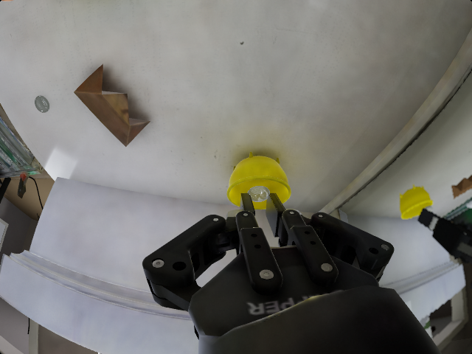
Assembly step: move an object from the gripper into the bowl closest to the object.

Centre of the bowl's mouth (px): (258, 196)
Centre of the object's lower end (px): (258, 190)
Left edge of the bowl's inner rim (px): (229, 197)
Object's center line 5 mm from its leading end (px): (258, 195)
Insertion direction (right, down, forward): [0.03, -0.82, 0.56]
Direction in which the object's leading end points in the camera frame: [-0.02, -0.83, 0.55]
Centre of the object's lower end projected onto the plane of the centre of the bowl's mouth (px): (258, 187)

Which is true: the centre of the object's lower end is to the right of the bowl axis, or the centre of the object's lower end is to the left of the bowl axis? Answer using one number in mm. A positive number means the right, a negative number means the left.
-0.3

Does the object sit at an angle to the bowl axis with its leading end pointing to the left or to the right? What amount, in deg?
Left, 2.9°

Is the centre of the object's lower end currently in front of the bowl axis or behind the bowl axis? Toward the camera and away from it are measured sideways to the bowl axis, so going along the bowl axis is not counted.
In front
